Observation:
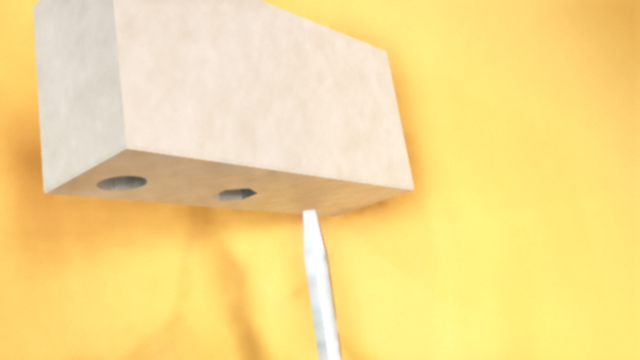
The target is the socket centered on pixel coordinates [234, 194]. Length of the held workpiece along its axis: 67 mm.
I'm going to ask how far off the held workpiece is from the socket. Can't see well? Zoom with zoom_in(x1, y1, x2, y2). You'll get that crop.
zoom_in(160, 70, 450, 360)
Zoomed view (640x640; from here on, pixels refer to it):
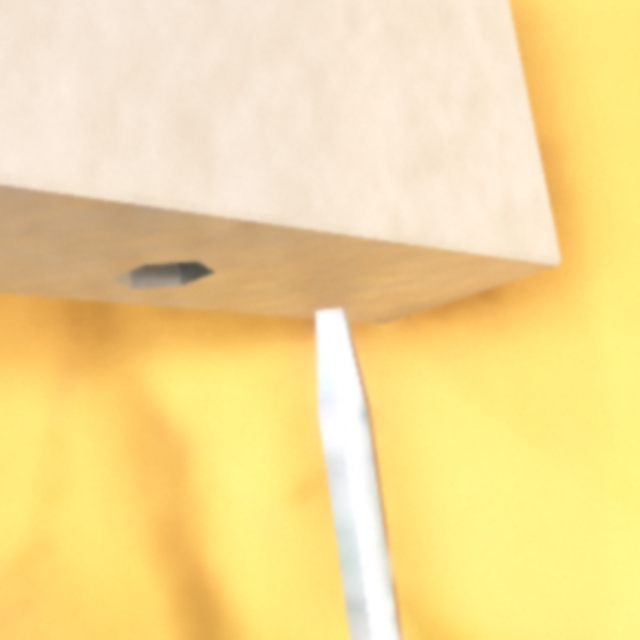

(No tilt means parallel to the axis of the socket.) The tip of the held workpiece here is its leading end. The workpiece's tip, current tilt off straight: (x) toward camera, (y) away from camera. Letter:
x

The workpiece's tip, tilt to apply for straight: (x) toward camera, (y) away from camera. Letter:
y

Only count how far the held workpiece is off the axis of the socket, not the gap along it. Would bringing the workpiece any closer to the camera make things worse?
Yes

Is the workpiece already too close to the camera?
Yes

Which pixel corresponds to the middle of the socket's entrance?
x=164, y=275

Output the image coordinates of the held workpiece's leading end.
x=330, y=309

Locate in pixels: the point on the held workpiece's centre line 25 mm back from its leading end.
x=375, y=624

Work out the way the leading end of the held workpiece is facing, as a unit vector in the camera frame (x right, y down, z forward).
[-0.14, -0.99, 0.05]

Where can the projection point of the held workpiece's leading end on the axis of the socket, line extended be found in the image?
x=173, y=343

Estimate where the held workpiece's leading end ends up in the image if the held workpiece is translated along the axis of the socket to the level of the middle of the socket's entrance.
x=318, y=239

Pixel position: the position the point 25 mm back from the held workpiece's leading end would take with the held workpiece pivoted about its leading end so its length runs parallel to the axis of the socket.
x=381, y=630
